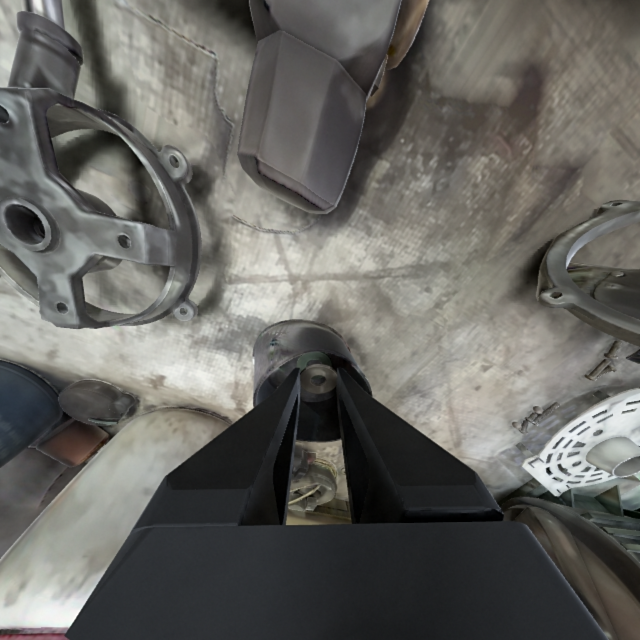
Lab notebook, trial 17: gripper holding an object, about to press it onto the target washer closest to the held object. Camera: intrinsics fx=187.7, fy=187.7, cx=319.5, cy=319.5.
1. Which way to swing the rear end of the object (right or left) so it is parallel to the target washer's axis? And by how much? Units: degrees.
1 deg right
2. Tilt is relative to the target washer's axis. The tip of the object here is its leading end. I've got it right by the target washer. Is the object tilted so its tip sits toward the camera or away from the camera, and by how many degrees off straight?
Tip toward the camera, 5°
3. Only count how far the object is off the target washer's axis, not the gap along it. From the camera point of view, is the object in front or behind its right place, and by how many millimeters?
In front, 9.6 mm
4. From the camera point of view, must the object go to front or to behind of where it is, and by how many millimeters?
To behind, 9.6 mm
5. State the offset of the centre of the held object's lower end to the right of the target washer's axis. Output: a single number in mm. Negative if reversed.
2.3
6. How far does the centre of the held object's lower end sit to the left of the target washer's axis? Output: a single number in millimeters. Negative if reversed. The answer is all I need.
-2.3
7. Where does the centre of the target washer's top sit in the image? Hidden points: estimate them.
[314, 365]
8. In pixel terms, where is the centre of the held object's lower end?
[318, 378]
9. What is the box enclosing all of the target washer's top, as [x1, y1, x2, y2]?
[296, 351, 332, 379]
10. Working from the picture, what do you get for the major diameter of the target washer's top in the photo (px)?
36
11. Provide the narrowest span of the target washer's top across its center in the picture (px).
29
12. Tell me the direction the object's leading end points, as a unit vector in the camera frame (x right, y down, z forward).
[-0.02, -0.51, 0.86]
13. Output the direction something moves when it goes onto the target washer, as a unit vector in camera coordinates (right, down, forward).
[-0.03, -0.42, 0.90]
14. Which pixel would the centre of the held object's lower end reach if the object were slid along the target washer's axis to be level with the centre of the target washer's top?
[317, 355]
